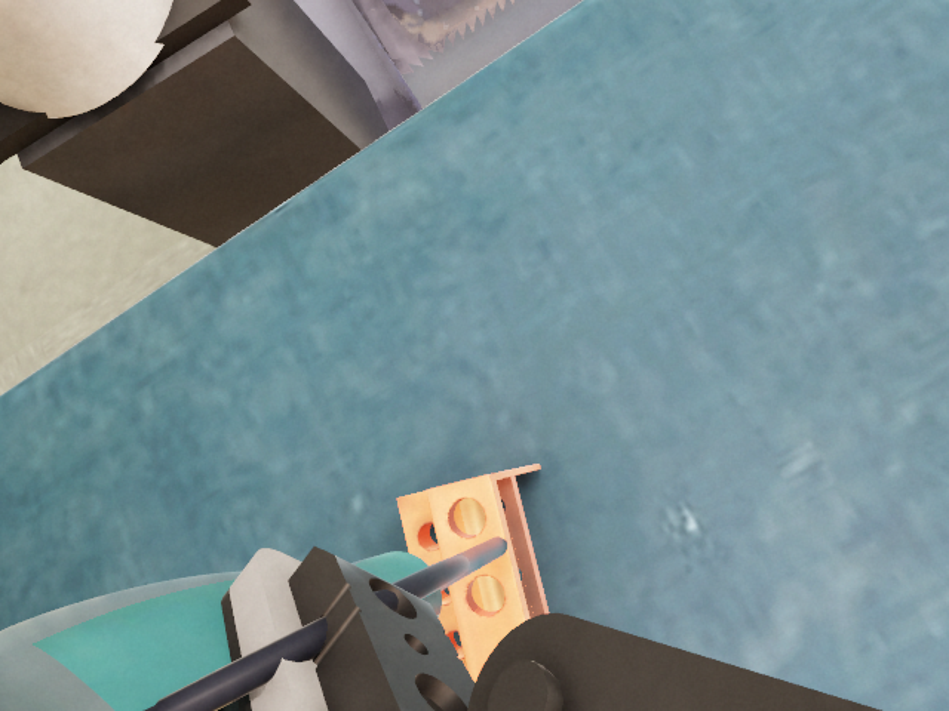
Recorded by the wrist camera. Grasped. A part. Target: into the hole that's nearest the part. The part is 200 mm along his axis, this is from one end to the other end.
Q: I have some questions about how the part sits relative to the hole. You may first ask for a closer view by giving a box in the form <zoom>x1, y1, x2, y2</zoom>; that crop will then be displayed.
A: <zoom>400, 460, 630, 690</zoom>
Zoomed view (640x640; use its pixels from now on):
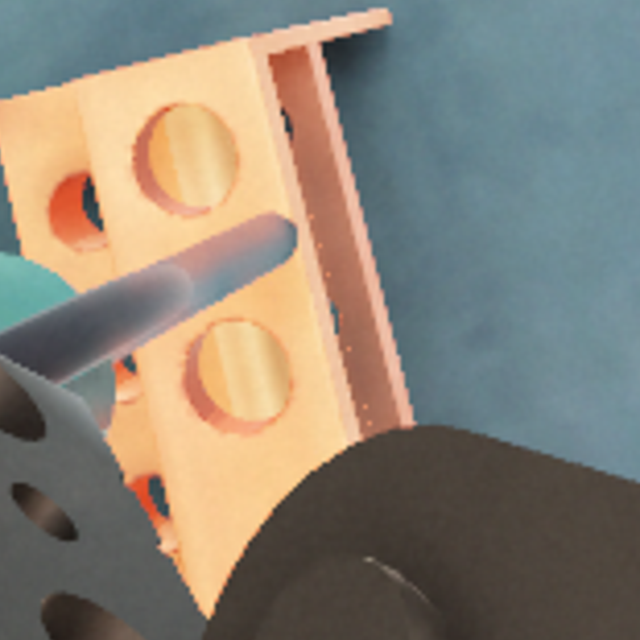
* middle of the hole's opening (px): [184, 160]
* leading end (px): [289, 229]
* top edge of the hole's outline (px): [184, 105]
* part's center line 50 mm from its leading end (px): [165, 294]
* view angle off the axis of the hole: 15°
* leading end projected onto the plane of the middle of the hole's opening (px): [305, 219]
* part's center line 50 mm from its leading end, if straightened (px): [175, 302]

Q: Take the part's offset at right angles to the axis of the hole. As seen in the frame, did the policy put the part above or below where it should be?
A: Below

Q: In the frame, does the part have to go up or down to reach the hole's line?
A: It has to go up in the frame.

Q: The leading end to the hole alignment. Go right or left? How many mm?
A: left, 14.3 mm

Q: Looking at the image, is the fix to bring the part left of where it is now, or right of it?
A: The fix is to bring it left.

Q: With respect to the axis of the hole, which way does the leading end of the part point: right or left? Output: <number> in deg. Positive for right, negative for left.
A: +1
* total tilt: 1°
